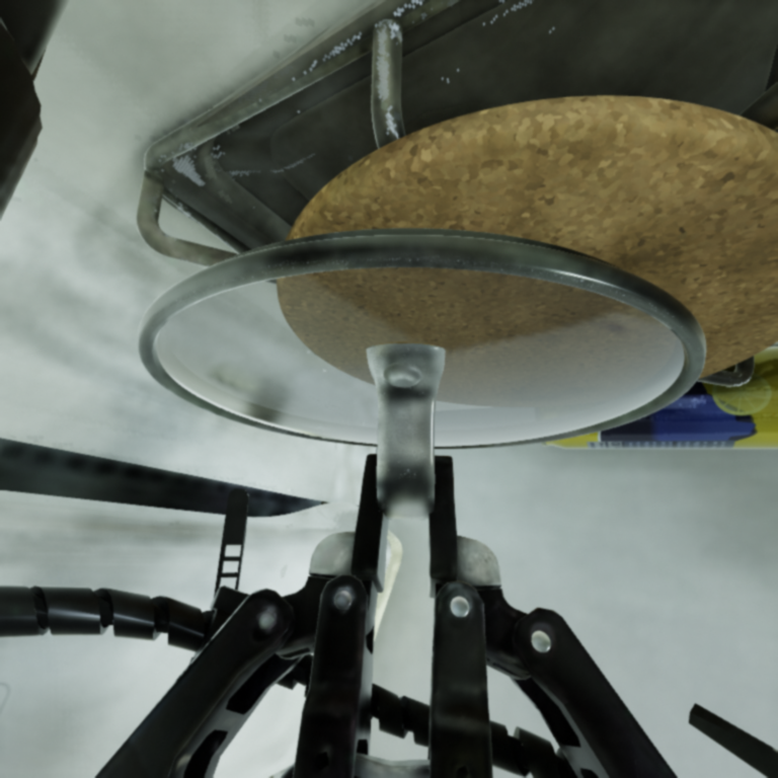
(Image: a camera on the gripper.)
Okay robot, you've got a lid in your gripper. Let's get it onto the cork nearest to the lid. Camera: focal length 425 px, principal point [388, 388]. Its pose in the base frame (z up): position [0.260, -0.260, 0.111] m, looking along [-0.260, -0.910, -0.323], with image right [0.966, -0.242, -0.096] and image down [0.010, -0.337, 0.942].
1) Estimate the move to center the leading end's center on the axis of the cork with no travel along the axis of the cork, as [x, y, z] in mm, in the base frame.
[34.8, -17.5, 0.0]
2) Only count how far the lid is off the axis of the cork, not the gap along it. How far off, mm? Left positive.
36 mm
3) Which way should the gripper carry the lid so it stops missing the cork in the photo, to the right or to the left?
It should carry it to the right.
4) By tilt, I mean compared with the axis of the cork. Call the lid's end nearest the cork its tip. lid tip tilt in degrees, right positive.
-3
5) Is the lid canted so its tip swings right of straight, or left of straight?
Left
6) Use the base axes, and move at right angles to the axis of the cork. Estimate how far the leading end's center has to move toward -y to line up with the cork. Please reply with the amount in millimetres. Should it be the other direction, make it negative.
18
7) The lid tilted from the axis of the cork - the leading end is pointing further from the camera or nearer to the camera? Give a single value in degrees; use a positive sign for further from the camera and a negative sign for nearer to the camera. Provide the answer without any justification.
-1
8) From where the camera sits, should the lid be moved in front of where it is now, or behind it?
behind
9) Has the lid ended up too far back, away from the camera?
No
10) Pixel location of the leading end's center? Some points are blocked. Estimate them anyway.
[411, 378]
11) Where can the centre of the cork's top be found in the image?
[512, 340]
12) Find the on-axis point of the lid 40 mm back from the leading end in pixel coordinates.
[407, 493]
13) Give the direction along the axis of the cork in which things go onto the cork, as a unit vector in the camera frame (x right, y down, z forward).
[0.10, -0.94, 0.32]
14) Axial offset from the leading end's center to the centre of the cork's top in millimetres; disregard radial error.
23 mm
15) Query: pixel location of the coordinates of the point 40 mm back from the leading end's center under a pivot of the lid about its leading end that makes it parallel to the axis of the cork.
[401, 493]
